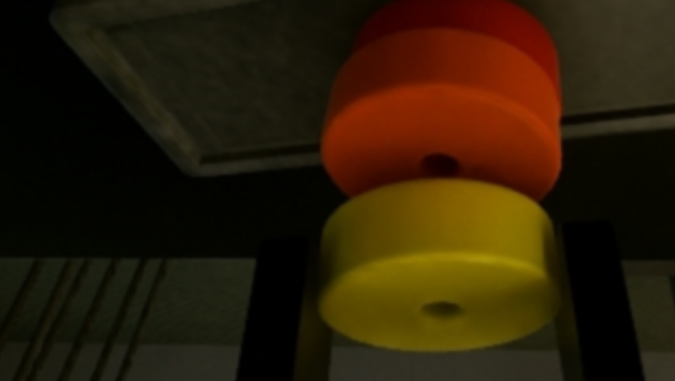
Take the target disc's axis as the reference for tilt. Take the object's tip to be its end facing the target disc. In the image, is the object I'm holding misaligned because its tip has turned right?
No
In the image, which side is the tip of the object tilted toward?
Left
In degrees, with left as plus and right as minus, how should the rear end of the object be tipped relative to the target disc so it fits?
+5°
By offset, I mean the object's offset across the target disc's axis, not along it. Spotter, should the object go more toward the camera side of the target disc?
Yes
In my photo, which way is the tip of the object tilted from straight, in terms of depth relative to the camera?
Toward the camera
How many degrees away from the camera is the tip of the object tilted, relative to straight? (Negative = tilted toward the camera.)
-2°
